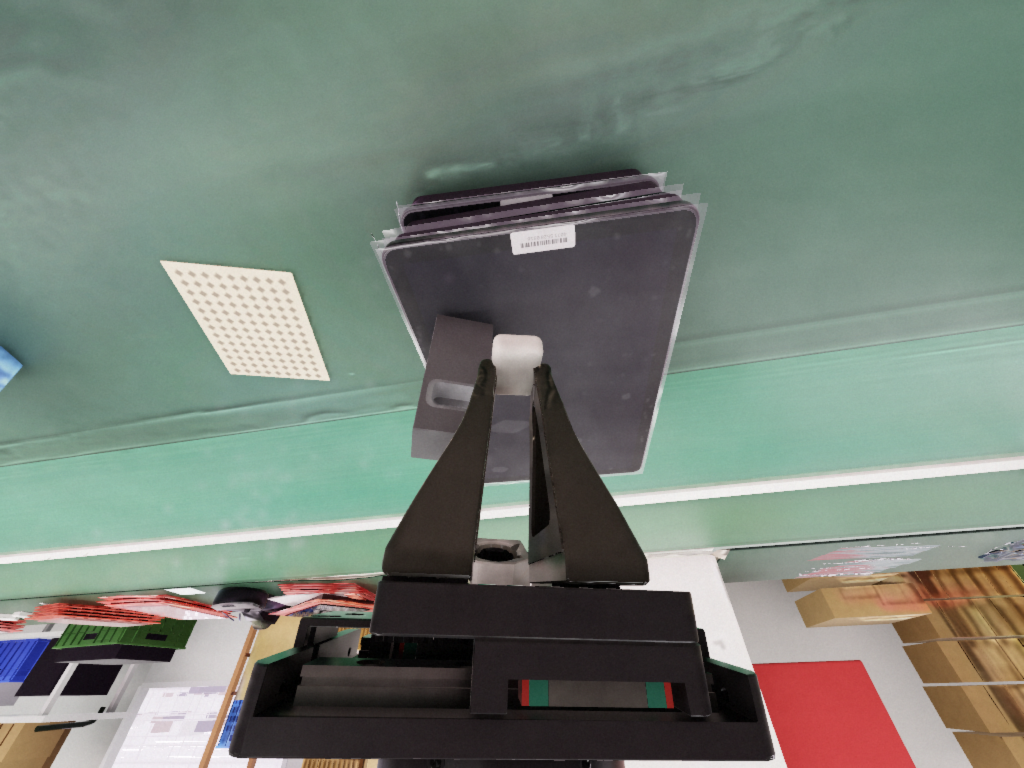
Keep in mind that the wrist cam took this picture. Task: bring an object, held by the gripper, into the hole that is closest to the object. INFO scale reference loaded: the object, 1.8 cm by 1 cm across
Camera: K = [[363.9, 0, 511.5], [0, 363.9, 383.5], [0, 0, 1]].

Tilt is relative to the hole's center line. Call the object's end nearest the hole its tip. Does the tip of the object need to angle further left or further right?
Further left
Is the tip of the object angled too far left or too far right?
Too far right
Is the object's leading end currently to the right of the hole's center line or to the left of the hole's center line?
right
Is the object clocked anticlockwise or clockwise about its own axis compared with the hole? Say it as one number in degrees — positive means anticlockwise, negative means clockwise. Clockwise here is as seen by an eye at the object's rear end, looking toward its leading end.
2
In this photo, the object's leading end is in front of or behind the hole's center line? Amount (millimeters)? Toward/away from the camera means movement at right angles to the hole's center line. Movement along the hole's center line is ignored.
in front, 10.6 mm
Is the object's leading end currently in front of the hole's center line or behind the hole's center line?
in front
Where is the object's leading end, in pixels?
(511, 388)
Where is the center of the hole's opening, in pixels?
(455, 395)
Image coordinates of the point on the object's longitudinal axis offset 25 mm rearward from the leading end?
(518, 342)
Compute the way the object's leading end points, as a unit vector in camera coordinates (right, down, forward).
[-0.10, 0.66, 0.75]
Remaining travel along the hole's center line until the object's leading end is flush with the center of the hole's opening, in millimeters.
27.5 mm
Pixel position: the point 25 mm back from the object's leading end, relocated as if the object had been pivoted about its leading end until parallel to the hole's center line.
(528, 344)
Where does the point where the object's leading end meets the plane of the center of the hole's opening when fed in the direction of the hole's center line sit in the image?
(497, 425)
